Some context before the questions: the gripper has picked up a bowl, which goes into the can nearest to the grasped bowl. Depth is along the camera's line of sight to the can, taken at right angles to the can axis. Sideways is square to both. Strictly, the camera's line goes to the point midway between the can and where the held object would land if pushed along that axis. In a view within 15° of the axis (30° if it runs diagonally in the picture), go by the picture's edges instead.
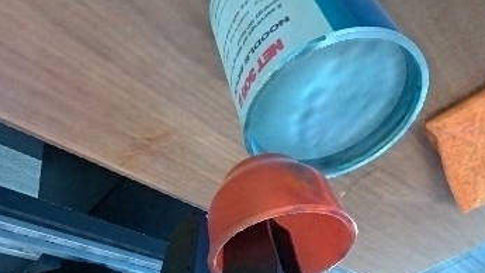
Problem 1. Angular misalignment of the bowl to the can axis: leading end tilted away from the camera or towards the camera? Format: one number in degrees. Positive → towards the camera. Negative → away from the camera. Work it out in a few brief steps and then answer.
If it were straight, the bowl would be seen about 51° from end-on
It's seen about 50° from end-on
Its rear end leans 51 - 50 = 1° towards the camera, so its leading end points away from the camera
So: -1
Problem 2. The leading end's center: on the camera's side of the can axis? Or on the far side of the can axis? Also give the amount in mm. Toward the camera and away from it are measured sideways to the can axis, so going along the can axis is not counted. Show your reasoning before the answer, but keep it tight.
Leading end at [261, 178], can at [334, 120]
Gap along the axis ≈ 9.0 mm
Pushed straight in, it lands at [255, 160]
Its miss has a component of 6.3 px away from the camera
Scale that way ≈ 1.89 px/mm
Offset = 6.3 / 1.89 = 3.3 mm
So: Far side, 3.3 mm
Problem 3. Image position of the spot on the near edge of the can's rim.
[316, 50]
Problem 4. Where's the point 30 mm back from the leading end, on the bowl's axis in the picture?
[281, 250]
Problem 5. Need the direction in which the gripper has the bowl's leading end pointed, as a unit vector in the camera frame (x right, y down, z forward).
[-0.16, -0.80, 0.58]
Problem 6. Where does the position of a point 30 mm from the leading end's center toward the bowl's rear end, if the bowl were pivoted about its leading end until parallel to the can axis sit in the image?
[283, 250]
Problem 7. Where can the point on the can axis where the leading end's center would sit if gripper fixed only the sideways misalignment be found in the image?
[343, 138]
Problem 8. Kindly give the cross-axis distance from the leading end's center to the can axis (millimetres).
30.9 mm
